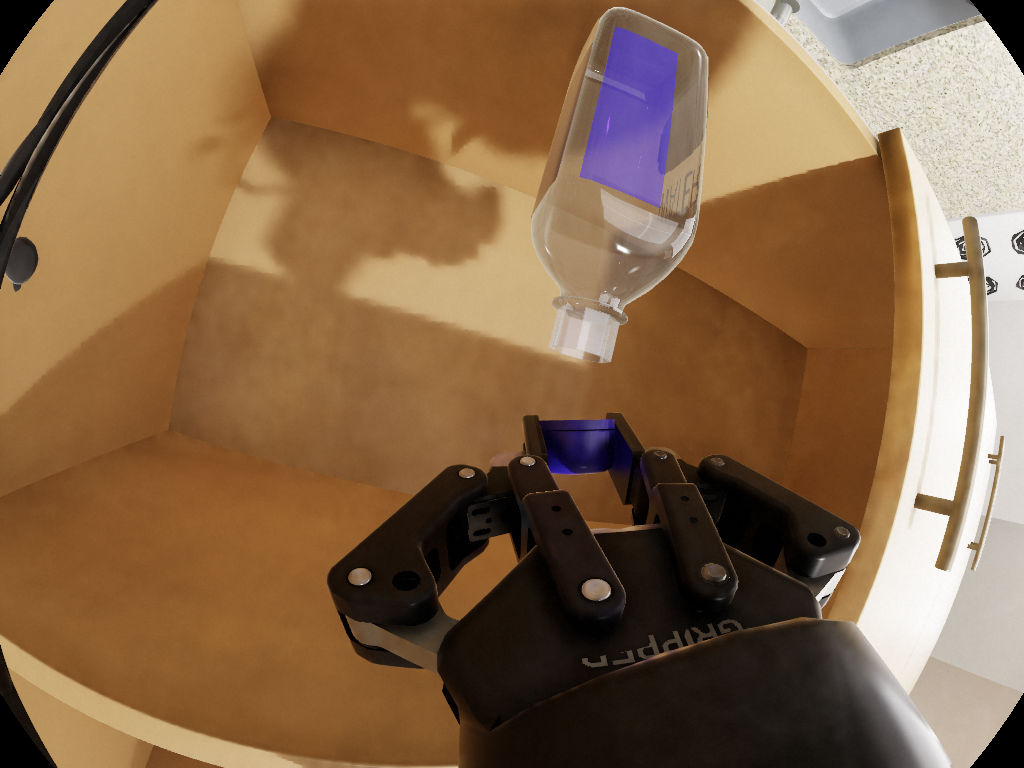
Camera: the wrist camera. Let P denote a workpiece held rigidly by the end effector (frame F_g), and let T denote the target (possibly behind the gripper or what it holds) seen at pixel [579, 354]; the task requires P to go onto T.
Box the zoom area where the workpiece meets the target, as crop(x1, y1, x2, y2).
crop(480, 300, 660, 480)
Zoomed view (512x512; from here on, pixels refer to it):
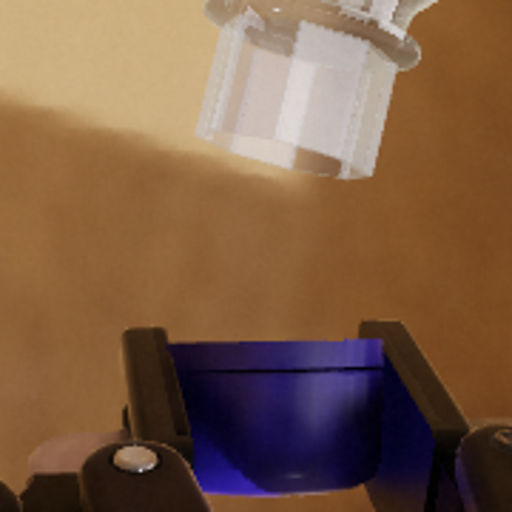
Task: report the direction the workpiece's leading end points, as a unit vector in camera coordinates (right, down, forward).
[-0.01, -1.00, 0.09]
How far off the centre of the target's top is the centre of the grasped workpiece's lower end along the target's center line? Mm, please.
25.5 mm
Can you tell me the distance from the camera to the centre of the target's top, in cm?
16.5 cm
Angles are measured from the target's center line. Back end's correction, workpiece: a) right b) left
b
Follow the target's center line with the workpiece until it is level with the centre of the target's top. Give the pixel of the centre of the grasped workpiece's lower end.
(315, 163)
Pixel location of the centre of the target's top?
(282, 155)
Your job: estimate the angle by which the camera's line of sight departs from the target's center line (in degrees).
82 deg
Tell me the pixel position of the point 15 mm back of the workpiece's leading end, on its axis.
(272, 449)
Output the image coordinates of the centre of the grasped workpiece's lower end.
(271, 341)
